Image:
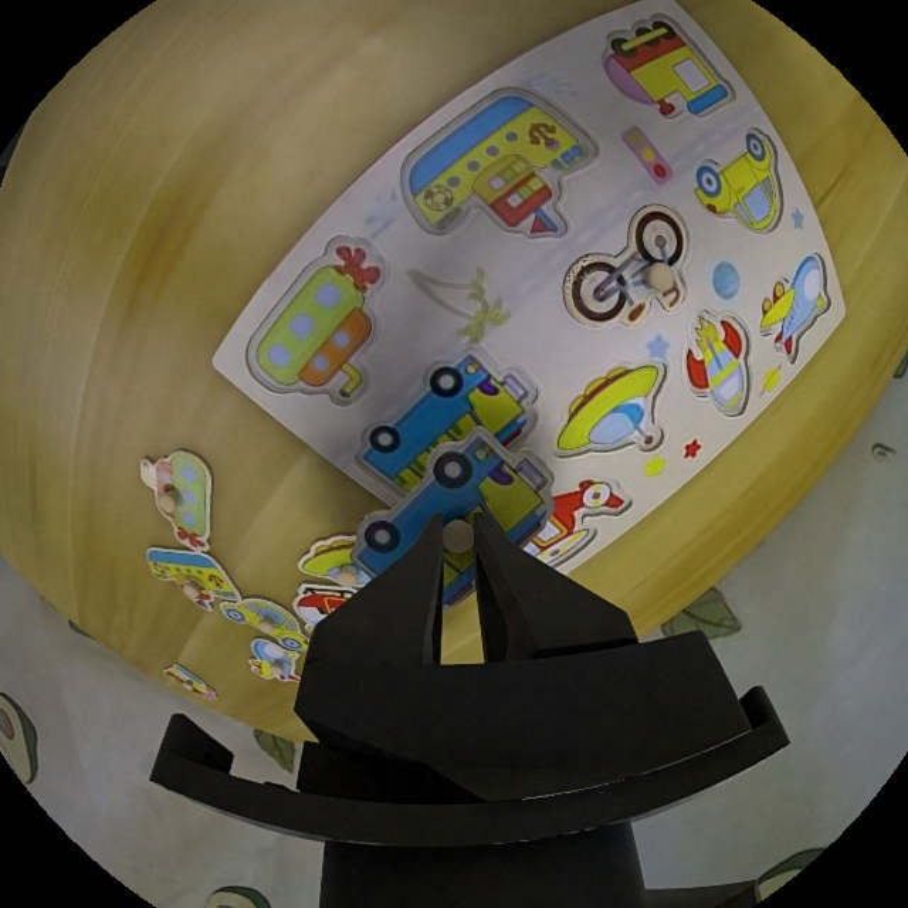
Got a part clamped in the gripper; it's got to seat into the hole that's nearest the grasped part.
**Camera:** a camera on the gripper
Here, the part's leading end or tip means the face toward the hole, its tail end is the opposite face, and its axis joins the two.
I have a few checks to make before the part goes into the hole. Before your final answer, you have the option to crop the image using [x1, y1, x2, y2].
[230, 310, 630, 710]
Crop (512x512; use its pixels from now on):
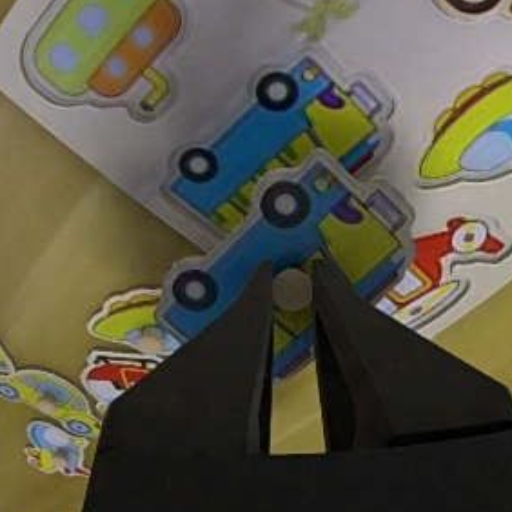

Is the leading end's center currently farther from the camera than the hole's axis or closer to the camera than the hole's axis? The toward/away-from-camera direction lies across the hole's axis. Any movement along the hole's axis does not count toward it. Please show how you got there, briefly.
Leading end at [289, 272], hole at [280, 157]
Gap along the axis ≈ 32.3 mm
Pushed straight in, it lands at [283, 214]
Its miss has a component of 57.0 px farther from the camera
Scale that way ≈ 2.59 px/mm
Offset = 57.0 / 2.59 = 22.0 mm
So: farther

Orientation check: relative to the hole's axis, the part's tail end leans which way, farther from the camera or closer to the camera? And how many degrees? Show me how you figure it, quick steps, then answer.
Leading end at [289, 272]
10 mm back along its center line: [290, 286]
If it were straight, that would be at [291, 295]
The difference has a component of 7.4 px closer to the camera
At about 2.71 px/mm, that's 7.4 / 2.71 = 2.7 mm
Its tail end leans asin(2.7 / 10) = 16° that way, so its leading end points farther from the camera
So: closer, 16 deg
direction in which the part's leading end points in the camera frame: [-0.04, -0.21, 0.98]
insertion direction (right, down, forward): [-0.06, -0.47, 0.88]
